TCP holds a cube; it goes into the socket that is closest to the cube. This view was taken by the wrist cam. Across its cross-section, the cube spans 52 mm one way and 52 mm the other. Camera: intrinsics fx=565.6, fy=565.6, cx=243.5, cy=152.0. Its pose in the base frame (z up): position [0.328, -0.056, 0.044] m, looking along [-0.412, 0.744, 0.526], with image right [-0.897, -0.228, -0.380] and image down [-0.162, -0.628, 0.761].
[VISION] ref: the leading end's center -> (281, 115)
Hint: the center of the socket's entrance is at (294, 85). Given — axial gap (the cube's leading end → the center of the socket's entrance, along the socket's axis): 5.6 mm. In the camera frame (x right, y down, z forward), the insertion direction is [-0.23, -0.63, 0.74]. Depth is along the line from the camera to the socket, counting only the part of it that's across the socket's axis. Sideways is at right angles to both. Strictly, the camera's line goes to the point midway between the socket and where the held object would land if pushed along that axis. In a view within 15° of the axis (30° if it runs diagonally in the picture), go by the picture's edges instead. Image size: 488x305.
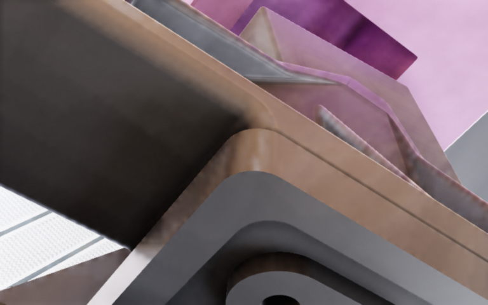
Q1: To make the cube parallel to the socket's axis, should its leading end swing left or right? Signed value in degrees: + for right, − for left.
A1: -6

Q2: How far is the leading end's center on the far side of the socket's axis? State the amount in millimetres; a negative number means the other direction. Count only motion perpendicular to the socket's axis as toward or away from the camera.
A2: 3.0

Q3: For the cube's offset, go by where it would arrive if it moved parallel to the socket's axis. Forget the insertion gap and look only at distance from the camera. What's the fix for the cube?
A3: Move it toward the camera.

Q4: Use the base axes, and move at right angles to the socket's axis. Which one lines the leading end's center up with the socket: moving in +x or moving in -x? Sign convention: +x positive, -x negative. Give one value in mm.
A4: -2.7

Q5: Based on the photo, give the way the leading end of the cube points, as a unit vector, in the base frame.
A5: [-0.04, 0.99, -0.12]

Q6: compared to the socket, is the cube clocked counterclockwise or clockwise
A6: counterclockwise

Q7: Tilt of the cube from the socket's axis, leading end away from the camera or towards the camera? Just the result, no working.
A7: towards
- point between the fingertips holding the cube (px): (288, 168)
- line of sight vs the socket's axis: 38°
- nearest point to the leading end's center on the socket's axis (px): (300, 96)
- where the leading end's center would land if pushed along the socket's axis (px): (275, 104)
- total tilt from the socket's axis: 7°
